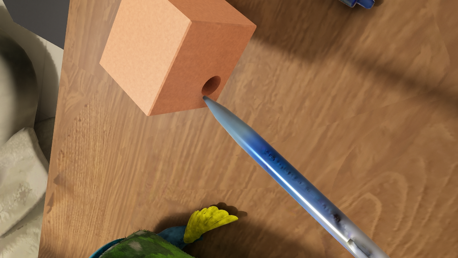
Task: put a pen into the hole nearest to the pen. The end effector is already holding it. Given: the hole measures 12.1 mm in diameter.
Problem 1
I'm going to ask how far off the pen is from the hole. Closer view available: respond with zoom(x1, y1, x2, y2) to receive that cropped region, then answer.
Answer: zoom(170, 70, 270, 170)
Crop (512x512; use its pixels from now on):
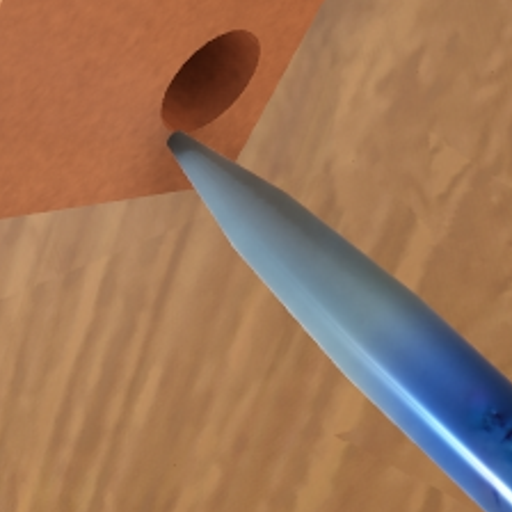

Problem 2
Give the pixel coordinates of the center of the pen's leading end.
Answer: (174, 138)

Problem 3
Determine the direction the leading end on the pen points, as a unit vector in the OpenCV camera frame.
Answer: [-0.65, -0.63, 0.42]

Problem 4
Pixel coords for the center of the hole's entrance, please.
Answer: (211, 82)

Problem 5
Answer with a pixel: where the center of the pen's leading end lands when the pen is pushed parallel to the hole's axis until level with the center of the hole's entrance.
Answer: (171, 135)

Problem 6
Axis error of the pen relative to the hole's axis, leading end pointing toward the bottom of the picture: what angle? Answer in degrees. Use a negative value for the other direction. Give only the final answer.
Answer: 1

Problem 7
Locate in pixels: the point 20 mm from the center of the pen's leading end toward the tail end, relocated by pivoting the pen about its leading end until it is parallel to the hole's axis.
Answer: (311, 272)

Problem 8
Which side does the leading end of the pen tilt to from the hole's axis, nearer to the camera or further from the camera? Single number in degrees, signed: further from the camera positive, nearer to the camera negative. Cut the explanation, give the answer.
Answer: 1

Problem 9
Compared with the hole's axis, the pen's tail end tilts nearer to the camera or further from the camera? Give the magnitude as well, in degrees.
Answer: 1 degree nearer

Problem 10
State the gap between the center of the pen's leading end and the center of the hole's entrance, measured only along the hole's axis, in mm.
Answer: 0.5

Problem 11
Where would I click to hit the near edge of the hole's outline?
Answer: (188, 58)
